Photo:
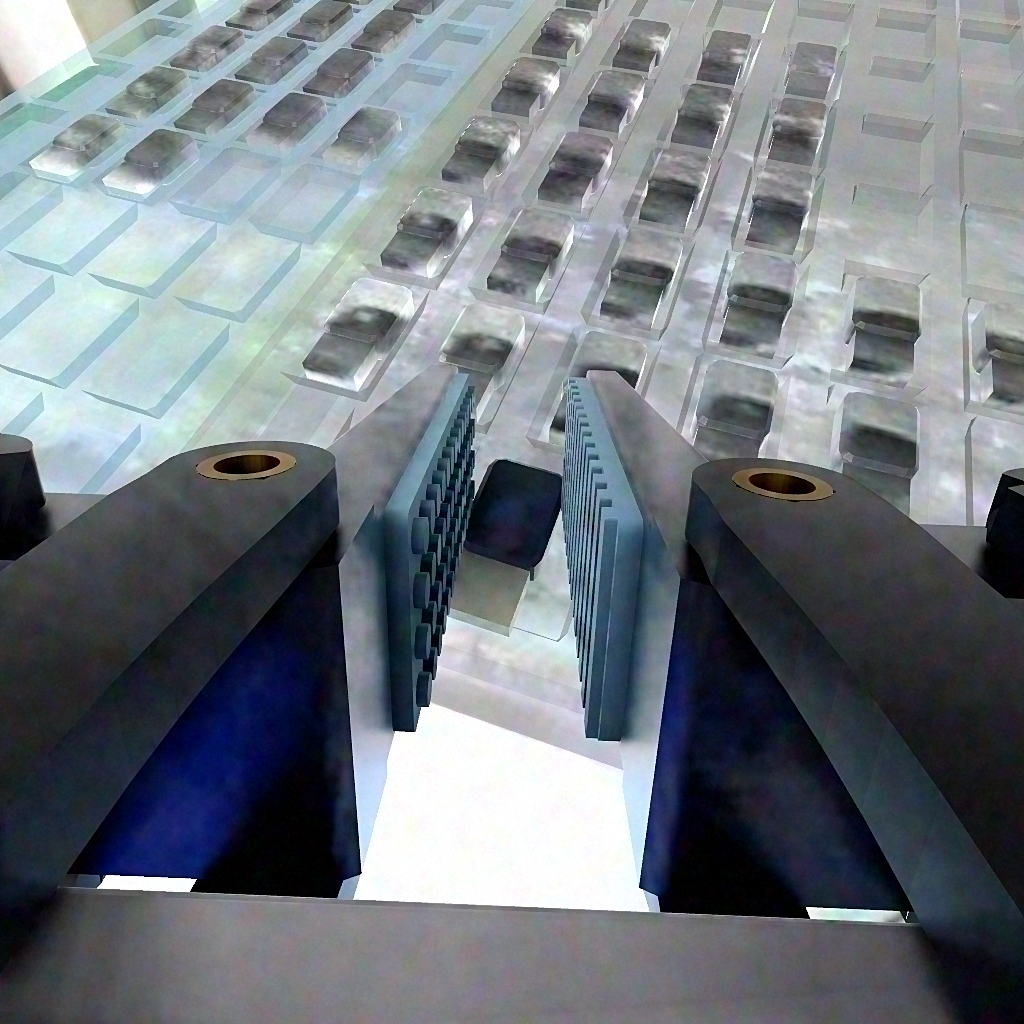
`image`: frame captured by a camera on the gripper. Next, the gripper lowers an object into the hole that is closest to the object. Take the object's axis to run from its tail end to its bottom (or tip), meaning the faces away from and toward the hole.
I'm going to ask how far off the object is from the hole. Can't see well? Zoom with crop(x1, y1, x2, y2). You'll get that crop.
crop(240, 330, 710, 800)
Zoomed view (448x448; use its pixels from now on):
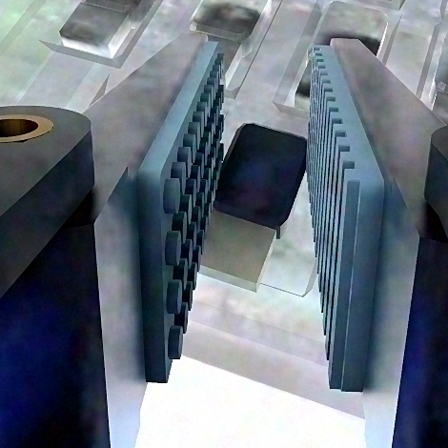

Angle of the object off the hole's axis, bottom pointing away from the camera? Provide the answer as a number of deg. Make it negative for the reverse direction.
4

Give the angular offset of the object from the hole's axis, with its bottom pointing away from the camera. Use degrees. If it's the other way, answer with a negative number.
4

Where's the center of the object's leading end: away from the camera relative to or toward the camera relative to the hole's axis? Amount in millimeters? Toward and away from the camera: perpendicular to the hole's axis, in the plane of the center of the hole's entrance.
Toward, 4 mm

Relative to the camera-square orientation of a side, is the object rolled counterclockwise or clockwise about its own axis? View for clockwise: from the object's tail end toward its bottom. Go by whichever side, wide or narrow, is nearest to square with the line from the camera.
Clockwise

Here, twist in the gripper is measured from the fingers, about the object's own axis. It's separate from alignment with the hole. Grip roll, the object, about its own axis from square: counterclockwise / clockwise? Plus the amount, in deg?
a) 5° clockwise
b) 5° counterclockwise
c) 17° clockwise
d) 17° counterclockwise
c

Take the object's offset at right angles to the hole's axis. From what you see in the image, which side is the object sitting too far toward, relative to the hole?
The left

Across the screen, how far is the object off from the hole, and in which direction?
6 mm to the left

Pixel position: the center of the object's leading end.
(252, 212)

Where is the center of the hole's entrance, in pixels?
(285, 198)

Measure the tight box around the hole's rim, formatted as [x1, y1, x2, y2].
[201, 116, 360, 297]

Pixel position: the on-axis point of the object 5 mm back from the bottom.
(251, 199)

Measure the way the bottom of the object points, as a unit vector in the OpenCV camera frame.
[0.00, 0.49, 0.87]

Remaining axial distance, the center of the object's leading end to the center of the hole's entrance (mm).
1 mm

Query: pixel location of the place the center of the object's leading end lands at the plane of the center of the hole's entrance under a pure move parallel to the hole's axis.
(252, 215)

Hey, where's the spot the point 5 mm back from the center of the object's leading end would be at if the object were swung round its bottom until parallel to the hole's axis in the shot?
(251, 197)
